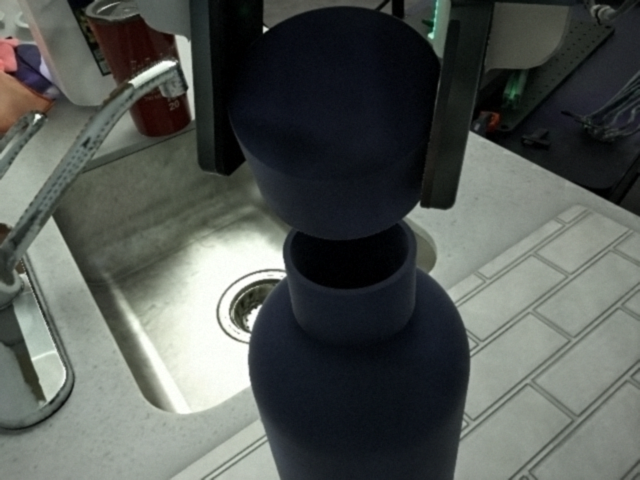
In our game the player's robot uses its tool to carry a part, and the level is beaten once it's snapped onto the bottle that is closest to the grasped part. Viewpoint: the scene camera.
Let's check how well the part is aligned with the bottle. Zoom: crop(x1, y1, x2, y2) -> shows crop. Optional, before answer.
crop(220, 20, 590, 390)
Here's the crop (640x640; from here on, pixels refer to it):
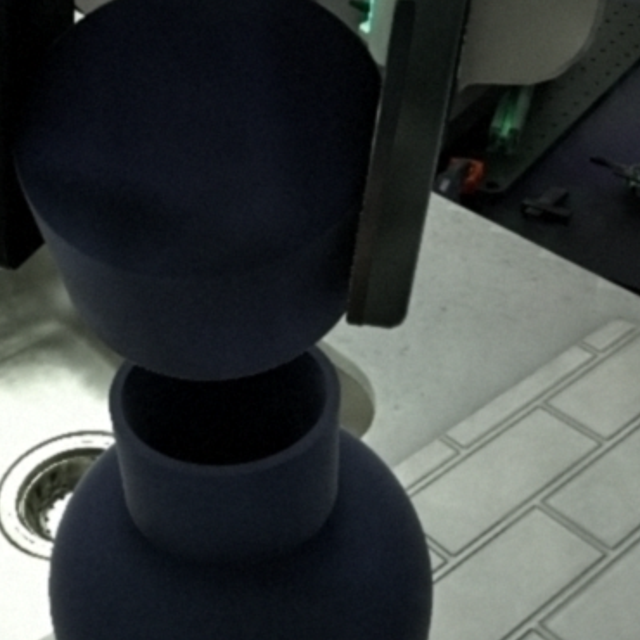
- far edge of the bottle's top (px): (217, 318)
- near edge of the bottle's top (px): (229, 476)
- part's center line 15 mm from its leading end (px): (204, 177)
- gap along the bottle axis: 27.3 mm
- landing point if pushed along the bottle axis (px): (224, 389)
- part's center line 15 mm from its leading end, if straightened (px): (205, 144)

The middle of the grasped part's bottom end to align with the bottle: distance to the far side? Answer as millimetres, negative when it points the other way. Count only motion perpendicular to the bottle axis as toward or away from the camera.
-0.2

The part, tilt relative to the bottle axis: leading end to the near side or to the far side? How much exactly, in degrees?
23 deg to the far side
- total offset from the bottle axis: 0.3 mm
